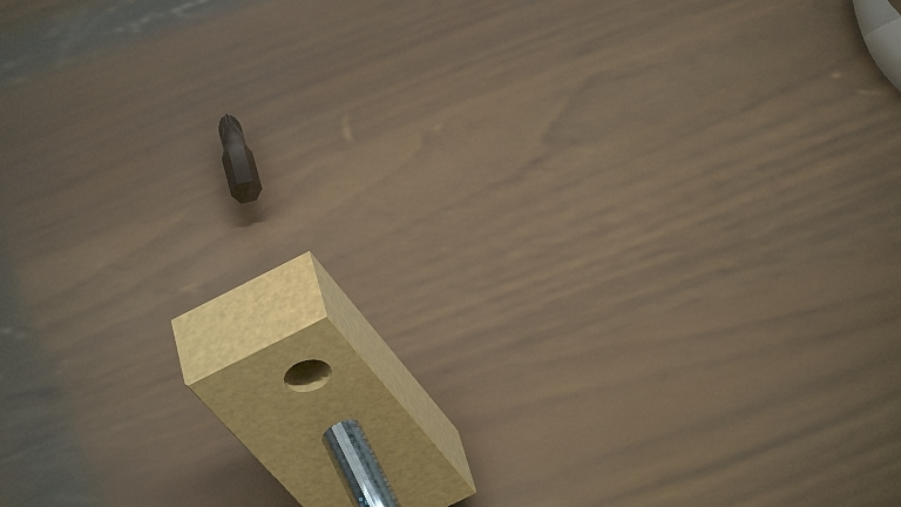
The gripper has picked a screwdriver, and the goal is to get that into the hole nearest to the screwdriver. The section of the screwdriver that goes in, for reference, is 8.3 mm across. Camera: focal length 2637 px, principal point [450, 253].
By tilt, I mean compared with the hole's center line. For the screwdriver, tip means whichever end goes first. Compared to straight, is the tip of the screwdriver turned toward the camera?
Yes

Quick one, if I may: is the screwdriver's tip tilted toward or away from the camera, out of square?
Toward

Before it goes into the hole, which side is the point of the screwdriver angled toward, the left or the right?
It's angled toward the left.

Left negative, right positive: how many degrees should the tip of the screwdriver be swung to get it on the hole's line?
9.8°

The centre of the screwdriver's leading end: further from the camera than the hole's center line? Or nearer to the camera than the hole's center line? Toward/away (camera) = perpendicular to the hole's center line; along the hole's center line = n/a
nearer

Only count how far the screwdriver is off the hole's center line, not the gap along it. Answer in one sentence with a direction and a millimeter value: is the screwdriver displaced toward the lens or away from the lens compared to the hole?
It is displaced 1.7 mm toward the lens.

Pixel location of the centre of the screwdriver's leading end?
[340, 431]

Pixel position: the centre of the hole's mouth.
[307, 375]

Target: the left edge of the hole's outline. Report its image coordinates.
[284, 382]

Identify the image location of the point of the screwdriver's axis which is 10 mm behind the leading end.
[360, 472]

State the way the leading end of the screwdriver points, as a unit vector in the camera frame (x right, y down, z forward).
[-0.41, -0.76, 0.50]

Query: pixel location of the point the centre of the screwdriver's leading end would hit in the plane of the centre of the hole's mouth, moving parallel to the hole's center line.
[323, 366]
